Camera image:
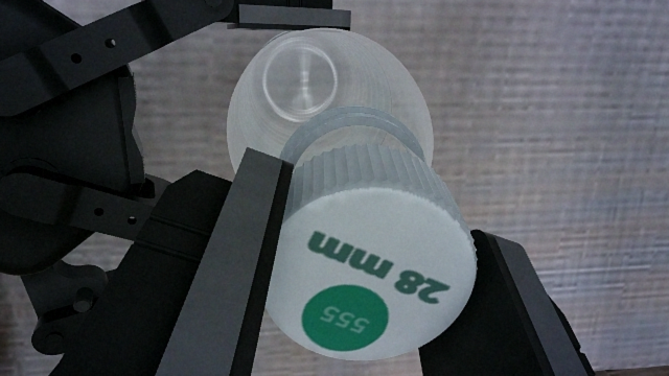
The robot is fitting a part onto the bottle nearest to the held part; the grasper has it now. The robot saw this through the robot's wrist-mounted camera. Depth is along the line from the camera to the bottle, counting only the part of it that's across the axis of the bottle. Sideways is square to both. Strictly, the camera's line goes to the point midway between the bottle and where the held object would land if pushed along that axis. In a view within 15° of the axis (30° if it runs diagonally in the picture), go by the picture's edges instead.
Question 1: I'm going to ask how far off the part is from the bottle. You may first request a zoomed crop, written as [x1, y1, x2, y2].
[230, 100, 500, 370]
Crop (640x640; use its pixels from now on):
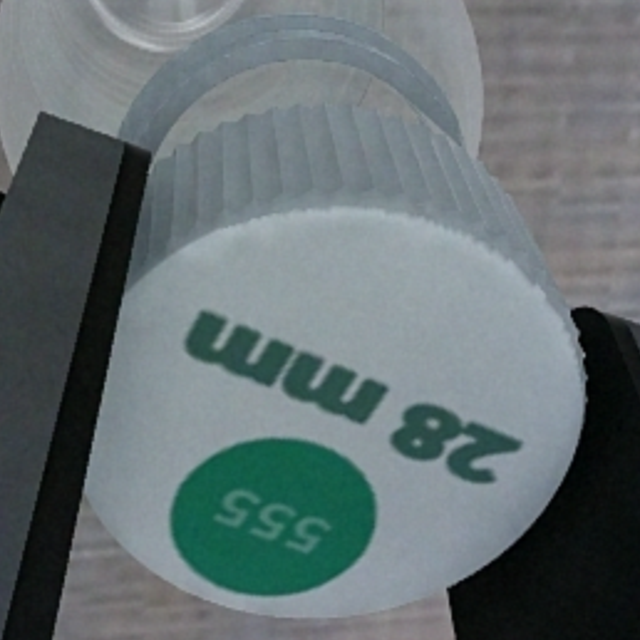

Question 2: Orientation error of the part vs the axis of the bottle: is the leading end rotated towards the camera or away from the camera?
Towards

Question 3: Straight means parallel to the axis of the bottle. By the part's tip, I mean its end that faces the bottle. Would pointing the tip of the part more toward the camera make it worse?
Yes

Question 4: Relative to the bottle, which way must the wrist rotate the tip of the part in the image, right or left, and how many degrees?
Left, 8 degrees
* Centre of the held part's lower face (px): (310, 313)
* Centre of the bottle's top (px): (326, 269)
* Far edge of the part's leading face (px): (392, 472)
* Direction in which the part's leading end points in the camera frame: [-0.04, -0.44, 0.89]
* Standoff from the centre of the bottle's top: 5.2 mm
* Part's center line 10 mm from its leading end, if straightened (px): (341, 382)
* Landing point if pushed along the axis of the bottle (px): (297, 284)
